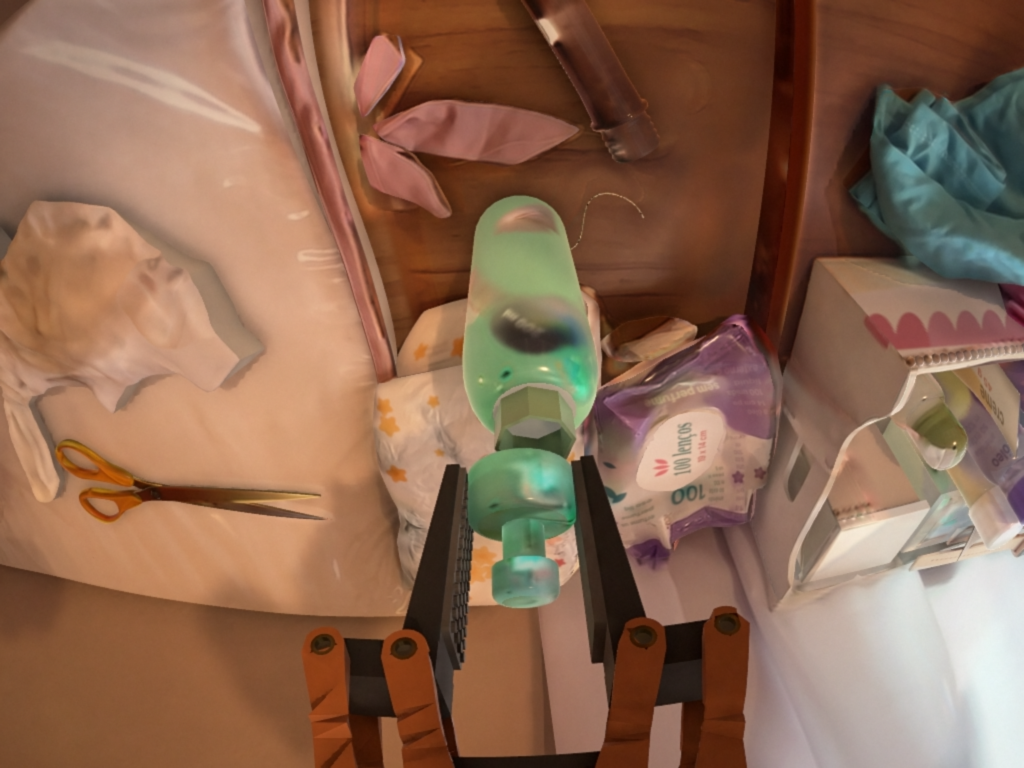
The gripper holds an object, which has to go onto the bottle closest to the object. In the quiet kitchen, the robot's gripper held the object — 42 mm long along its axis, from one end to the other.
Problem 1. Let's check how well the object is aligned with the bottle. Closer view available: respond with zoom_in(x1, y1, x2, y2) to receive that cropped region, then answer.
zoom_in(370, 360, 700, 690)
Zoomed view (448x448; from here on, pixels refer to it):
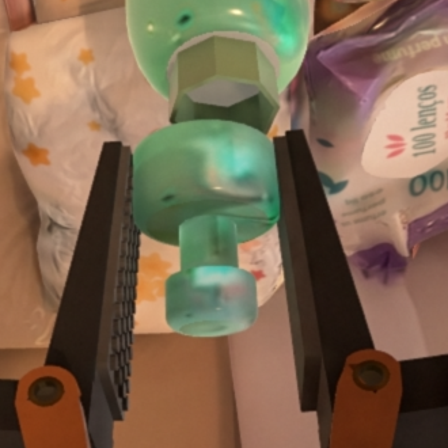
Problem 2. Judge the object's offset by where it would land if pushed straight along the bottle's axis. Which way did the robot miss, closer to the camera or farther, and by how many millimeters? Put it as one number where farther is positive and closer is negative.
-1.5 mm
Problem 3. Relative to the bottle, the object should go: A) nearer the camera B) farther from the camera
B
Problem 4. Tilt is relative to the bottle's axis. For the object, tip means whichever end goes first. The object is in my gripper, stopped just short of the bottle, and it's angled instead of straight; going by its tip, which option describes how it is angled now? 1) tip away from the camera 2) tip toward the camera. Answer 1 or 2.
2
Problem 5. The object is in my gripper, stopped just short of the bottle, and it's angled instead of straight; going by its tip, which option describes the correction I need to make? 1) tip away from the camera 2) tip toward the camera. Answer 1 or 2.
1
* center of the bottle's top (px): (224,114)
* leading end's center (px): (204,155)
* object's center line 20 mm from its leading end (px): (207,233)
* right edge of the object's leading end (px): (275,151)
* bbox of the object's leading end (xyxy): [133, 118, 275, 186]
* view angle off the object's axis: 61 degrees
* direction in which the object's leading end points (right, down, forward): [-0.03, -0.78, 0.62]
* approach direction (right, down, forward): [-0.02, -0.66, 0.76]
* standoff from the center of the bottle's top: 14.2 mm
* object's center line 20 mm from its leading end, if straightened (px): (206,225)
